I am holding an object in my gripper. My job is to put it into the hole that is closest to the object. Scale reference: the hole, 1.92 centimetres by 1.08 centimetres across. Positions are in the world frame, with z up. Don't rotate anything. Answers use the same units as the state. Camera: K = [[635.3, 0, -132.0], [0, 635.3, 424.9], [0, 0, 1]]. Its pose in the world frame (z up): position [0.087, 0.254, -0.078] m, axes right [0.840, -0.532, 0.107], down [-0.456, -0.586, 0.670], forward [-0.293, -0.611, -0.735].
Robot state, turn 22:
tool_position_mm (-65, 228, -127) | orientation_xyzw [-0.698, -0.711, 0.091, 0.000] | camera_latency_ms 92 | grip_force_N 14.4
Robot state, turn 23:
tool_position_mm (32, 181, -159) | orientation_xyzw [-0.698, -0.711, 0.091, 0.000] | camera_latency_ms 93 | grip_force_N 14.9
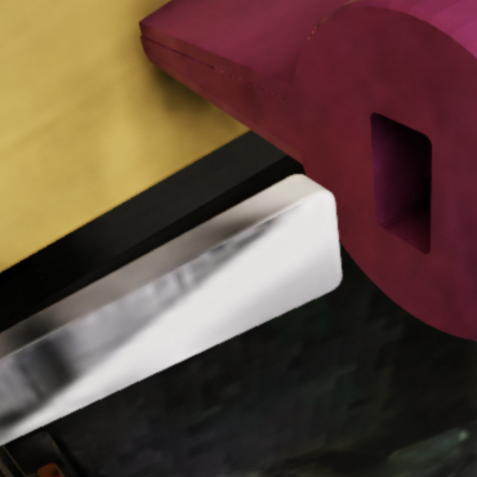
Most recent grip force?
14.9 N
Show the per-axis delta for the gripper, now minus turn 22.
(97, -47, -32)
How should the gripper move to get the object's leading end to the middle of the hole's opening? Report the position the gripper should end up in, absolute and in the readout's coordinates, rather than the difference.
(42, 180, -161)
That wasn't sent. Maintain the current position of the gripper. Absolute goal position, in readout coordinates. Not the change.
(32, 181, -159)
